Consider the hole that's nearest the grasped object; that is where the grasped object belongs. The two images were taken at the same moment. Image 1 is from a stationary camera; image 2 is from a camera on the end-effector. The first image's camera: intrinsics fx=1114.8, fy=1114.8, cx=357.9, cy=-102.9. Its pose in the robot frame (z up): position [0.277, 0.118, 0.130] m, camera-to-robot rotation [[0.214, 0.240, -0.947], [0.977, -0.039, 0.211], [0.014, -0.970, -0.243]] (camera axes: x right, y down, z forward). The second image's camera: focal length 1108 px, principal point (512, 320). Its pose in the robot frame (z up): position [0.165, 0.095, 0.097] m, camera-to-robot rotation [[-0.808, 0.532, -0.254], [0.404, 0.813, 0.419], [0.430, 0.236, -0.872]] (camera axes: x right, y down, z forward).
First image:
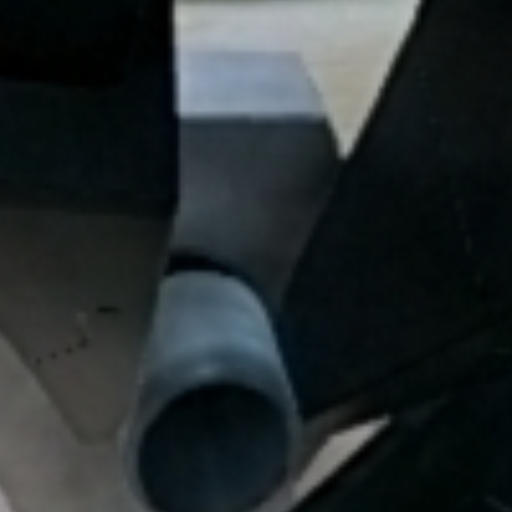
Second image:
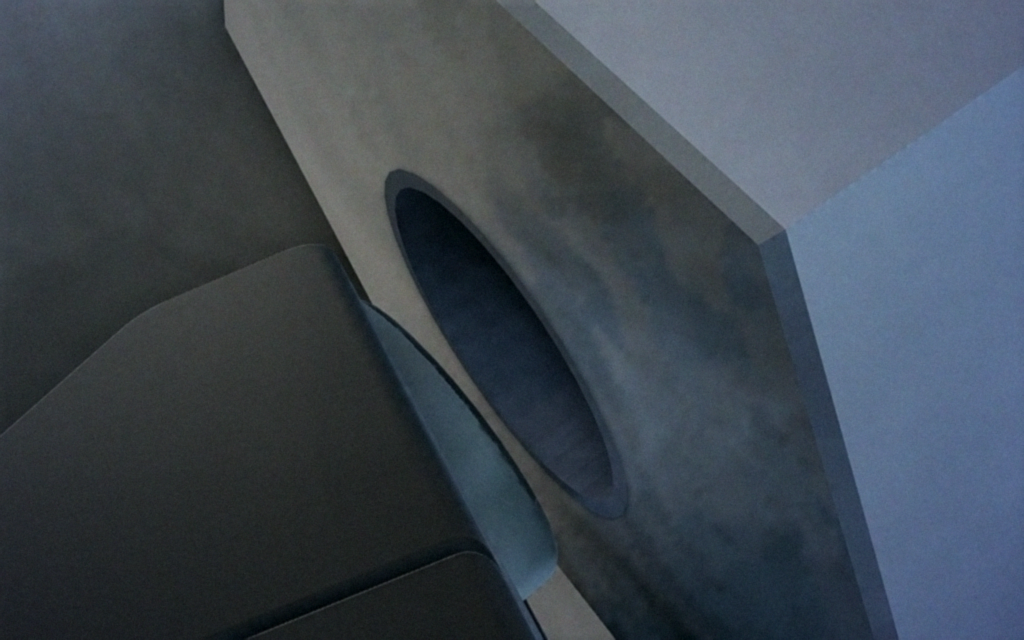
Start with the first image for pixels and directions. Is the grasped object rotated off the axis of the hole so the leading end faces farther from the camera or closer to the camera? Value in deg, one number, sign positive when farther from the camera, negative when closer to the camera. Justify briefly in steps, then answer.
If it were straight, the grasped object would be seen about 36° from end-on
It's seen about 33° from end-on
Its tail end leans 36 - 33 = 3° closer to the camera, so its leading end points farther from the camera
Answer: 3

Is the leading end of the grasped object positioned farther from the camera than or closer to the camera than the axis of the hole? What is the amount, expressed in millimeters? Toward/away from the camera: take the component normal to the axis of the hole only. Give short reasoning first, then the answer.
The first image: leading end at (191, 339), hole at (171, 326)
The second image: leading end at (453, 431), hole at (498, 347)
Let g be the gap along the axis, d the offset away from the first image's camera, and s the offset to the right in the first image
s ≈ 2.3 mm
In the first image it looks 1.9 mm out along the axis: 0.57 g + 0.82 d - 0.01 s = 1.9
In the second image it looks 4.6 mm out along the axis: 0.97 g + 0.21 d + 0.09 s = 4.6
Solving: g = 4.7 mm, d = -0.9 mm
Answer: Closer, 0.9 mm

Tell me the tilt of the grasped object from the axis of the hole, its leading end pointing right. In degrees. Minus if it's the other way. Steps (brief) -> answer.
Leading end at (191, 339)
20 mm back along its center line: (213, 444)
If it were straight, that would be at (205, 454)
The difference has a component of 8.8 px right
At about 9.57 px/mm, that's 8.8 / 9.57 = 0.9 mm
Its tail end leans asin(0.9 / 20) = 3° that way, so its leading end points left
Answer: -3
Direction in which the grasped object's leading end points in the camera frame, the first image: [-0.26, -0.18, 0.95]
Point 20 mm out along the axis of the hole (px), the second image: (186, 554)
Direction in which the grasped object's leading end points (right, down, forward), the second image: [0.76, -0.58, 0.28]
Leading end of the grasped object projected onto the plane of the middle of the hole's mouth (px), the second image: (522, 384)
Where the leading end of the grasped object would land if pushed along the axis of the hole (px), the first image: (188, 316)
